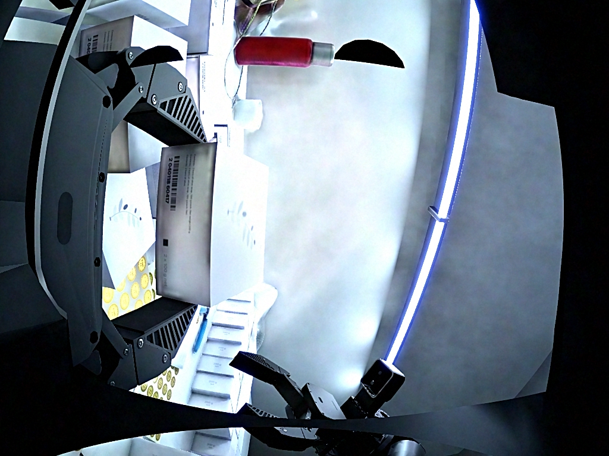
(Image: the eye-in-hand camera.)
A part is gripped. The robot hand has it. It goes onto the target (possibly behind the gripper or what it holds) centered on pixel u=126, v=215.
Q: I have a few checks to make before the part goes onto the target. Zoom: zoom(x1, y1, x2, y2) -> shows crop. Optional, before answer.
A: zoom(20, 20, 340, 340)
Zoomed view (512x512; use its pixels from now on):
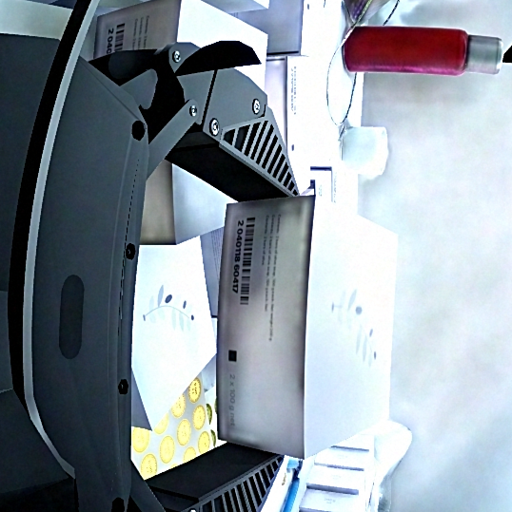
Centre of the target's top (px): [170, 312]
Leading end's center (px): [275, 322]
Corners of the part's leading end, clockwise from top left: [226, 203], [325, 236], [317, 408], [217, 439]
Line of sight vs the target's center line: 56 deg
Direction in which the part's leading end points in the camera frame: [-0.97, -0.06, 0.24]
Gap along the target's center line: 70 mm
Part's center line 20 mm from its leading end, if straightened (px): [312, 325]
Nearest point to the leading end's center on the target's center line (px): [280, 321]
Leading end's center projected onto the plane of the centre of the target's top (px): [163, 312]
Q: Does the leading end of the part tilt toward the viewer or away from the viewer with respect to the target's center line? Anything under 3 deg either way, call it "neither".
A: Away
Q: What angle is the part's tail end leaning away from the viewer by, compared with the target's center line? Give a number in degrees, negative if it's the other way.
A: -15
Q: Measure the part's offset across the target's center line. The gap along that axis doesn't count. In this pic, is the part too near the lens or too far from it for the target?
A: Too near
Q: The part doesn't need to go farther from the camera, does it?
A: Yes, it does.
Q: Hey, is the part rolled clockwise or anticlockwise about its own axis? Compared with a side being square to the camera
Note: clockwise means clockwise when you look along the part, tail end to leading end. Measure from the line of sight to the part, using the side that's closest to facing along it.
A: Anticlockwise
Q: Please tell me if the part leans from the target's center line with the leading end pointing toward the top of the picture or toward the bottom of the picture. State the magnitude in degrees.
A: 1 deg down
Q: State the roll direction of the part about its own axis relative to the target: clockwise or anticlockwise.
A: Clockwise
